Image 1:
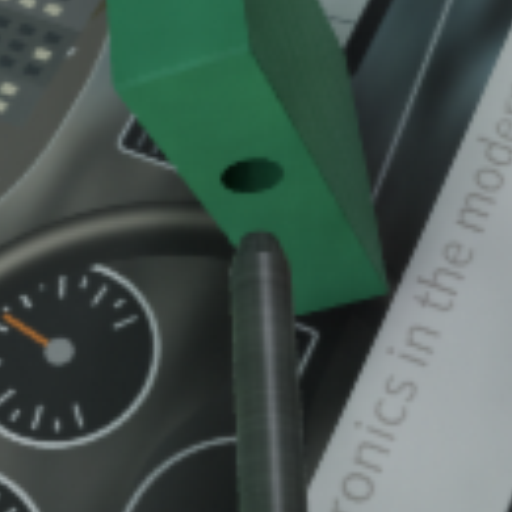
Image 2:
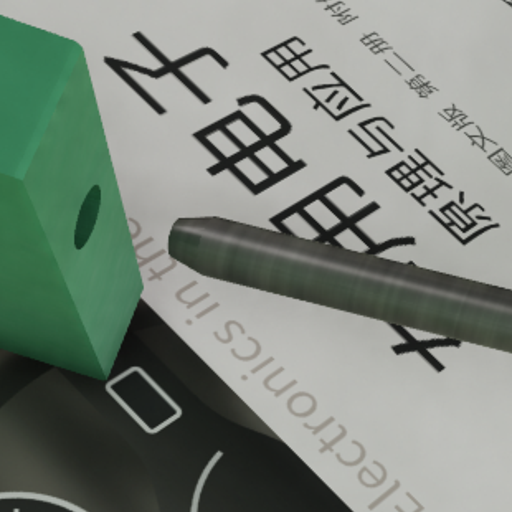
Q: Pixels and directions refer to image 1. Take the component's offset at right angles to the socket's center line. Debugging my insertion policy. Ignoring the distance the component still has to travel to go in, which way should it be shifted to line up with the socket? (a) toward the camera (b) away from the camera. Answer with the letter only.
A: b

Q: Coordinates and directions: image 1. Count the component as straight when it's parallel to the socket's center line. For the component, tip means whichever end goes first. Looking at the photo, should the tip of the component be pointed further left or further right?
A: It should be pointed further left.

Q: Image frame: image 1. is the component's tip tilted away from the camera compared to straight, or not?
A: yes
